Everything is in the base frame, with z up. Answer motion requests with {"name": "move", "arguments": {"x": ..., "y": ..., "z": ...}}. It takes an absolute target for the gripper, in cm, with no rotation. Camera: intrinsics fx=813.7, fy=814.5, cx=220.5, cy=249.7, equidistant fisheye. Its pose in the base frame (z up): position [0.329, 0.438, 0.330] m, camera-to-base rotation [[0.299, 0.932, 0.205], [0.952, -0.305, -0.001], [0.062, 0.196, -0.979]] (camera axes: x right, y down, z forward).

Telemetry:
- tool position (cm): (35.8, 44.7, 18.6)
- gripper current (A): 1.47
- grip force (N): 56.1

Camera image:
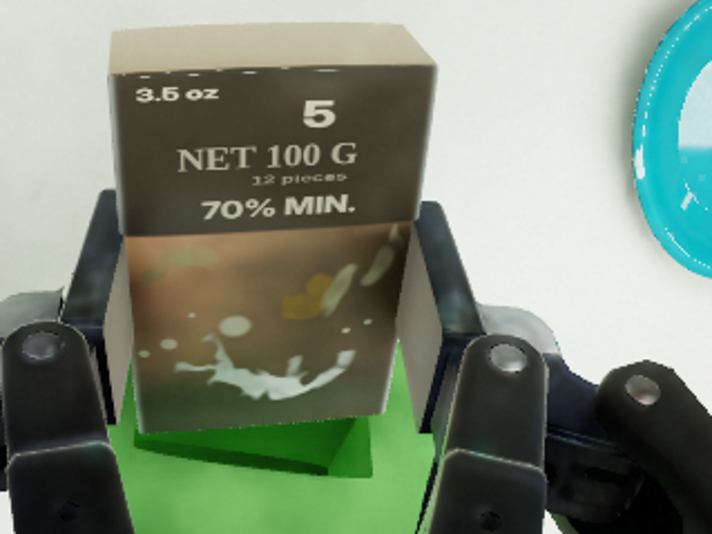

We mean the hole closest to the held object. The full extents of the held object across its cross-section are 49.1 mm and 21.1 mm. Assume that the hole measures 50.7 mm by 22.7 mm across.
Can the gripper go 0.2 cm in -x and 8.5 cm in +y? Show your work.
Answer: Now at (35.8, 44.7, 18.6)
Move by (-0.2, 8.5, 0.0)
x: 35.8 - 0.2 = 35.6
y: 44.7 + 8.5 = 53.2
z: 18.6 + 0.0 = 18.6
=> {"name": "move", "arguments": {"x": 35.6, "y": 53.2, "z": 18.6}}
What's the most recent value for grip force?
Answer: 56.1 N
